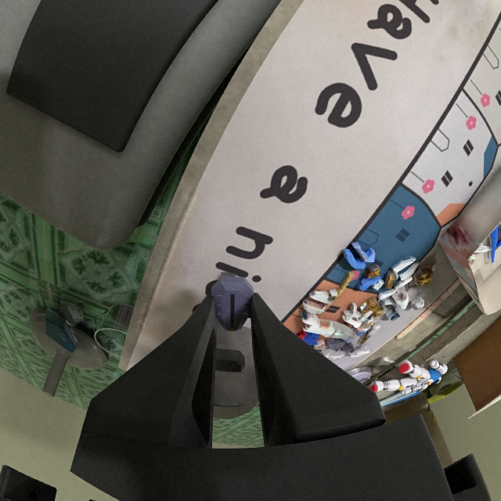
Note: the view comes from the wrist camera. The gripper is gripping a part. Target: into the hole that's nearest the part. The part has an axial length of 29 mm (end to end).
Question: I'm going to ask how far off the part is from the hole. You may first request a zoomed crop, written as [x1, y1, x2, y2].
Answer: [150, 250, 310, 410]
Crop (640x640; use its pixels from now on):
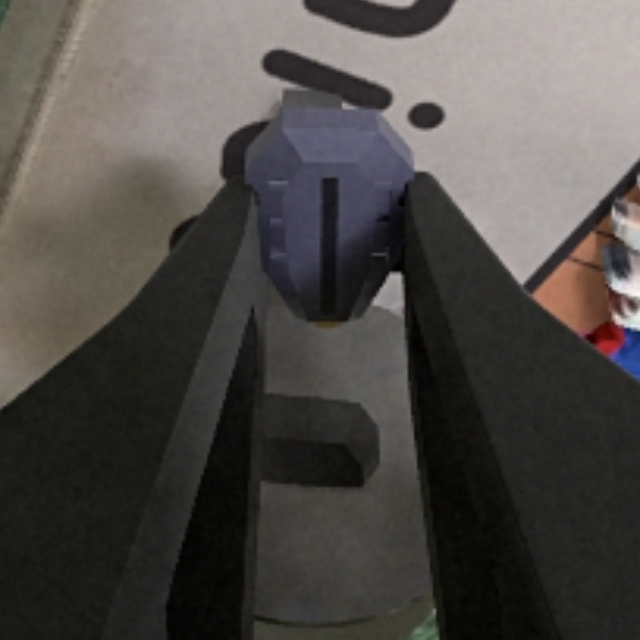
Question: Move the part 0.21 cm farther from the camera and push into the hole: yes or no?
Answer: No. Tilt the part's rear end 9.9° right and 7.6° closer to the camera, pivoting on its leading end. Then make that move, and push it straight in.
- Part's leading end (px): [327, 314]
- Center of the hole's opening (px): [304, 440]
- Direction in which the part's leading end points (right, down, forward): [-0.05, 0.89, 0.45]
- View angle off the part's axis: 45.6°
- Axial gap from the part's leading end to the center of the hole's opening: 3.46 cm
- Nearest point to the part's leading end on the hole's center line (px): [341, 304]
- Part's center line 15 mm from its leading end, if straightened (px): [348, 235]
